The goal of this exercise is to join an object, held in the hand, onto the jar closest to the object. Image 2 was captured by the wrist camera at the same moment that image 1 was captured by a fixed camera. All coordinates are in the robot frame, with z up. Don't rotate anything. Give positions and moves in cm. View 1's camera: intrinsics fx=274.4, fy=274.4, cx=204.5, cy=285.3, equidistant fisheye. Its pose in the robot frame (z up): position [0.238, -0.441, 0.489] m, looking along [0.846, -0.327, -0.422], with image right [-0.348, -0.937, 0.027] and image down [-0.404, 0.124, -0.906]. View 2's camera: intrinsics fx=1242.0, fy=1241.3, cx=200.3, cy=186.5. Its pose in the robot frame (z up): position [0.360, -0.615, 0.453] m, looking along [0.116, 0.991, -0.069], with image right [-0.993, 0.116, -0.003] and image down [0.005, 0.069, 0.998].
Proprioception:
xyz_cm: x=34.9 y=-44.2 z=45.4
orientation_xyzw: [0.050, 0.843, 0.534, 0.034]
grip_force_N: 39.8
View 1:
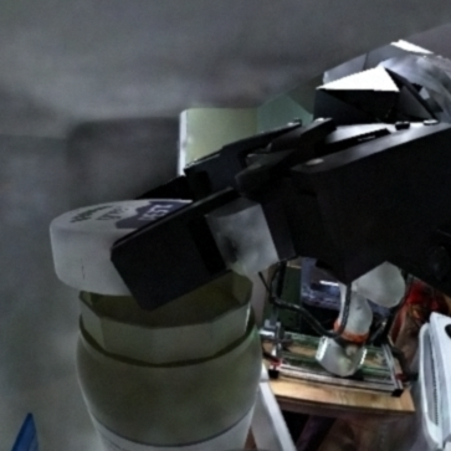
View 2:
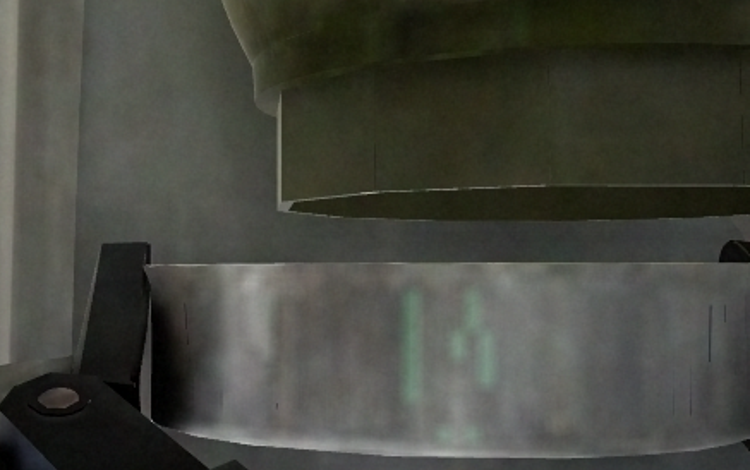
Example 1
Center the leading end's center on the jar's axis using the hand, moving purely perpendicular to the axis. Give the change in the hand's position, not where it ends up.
x=-1.3 y=-0.6 z=0.0
